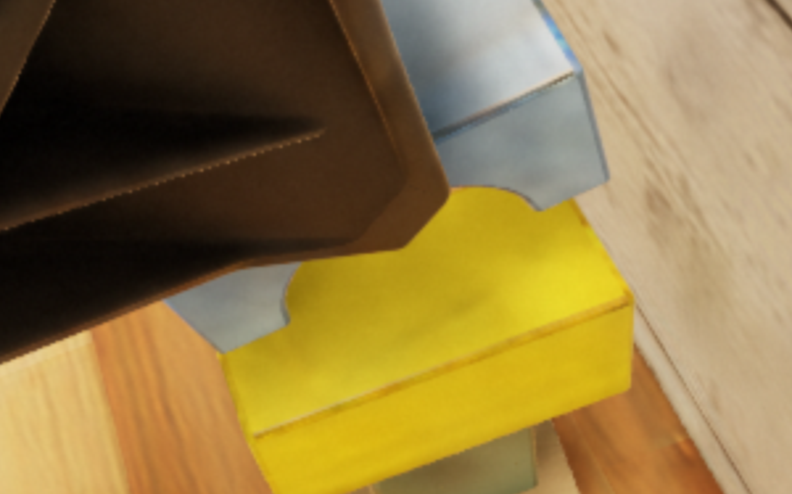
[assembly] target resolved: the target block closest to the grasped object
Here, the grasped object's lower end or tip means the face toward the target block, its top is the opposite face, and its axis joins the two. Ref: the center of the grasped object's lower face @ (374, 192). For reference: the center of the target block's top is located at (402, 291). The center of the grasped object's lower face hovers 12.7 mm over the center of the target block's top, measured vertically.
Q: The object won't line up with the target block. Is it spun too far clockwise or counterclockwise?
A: It's spun 2° too far clockwise.
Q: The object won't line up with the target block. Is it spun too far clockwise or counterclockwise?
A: It's spun 2° too far clockwise.
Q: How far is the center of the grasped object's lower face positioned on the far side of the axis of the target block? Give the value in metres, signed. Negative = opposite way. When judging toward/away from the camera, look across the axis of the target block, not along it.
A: 0.0101
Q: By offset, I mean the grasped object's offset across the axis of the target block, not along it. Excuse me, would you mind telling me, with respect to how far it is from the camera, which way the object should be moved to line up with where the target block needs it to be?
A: Nearer the camera
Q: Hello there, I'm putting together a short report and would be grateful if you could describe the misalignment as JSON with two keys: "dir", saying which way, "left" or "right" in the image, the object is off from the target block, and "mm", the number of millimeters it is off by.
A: {"dir": "left", "mm": 0.8}
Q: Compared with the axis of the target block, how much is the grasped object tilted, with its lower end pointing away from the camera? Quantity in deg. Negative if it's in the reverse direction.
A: 5
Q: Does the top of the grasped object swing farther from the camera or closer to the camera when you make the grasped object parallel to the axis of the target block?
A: farther
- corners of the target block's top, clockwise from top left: (191, 285), (548, 149), (641, 299), (245, 446)
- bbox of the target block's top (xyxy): [191, 149, 641, 446]
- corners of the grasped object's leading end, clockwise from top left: (171, 200), (524, 28), (615, 182), (220, 359)
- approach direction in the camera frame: [0.27, 0.58, 0.77]
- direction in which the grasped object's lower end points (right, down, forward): [0.42, 0.46, 0.78]
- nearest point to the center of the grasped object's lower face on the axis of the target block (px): (392, 246)
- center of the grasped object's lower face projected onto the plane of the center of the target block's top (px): (385, 238)
